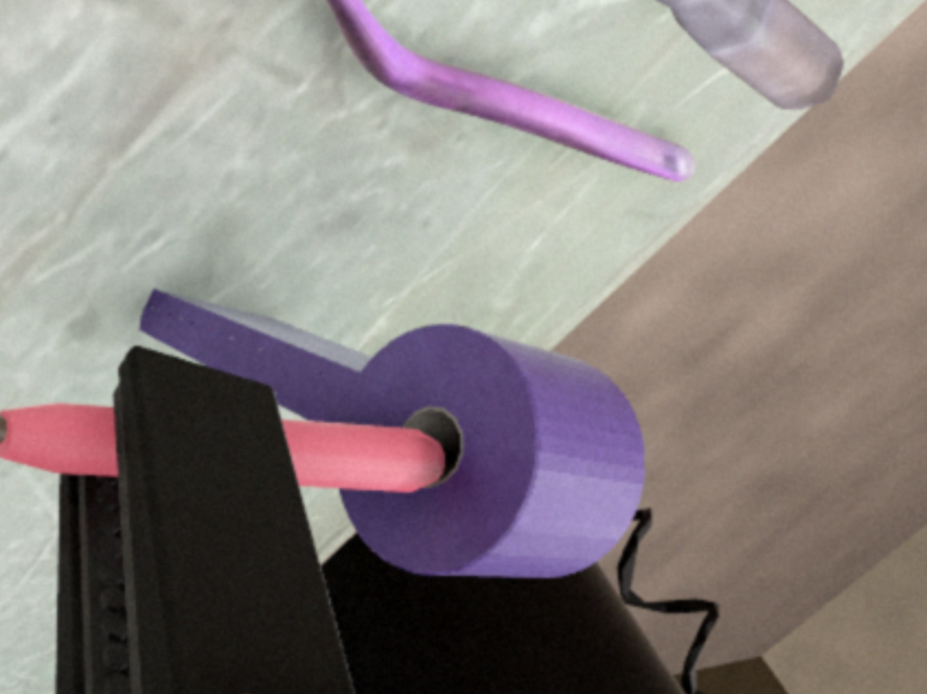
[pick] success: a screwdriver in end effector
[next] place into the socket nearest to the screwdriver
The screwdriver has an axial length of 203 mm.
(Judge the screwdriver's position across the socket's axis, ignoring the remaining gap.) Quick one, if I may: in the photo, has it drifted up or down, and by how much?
Down, 2.3 mm

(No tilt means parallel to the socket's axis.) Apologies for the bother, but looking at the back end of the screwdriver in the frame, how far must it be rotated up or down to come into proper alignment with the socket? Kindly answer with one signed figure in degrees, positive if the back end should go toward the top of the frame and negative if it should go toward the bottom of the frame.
+2°

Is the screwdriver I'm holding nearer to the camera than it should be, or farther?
It's nearer than it should be.

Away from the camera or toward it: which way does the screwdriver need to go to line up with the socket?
away

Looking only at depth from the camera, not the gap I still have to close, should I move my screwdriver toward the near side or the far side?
Toward the far side.

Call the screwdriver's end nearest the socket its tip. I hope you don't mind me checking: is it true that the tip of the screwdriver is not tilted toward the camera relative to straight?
No

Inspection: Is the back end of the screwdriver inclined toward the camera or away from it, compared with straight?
The back end is inclined 10° away from the camera.
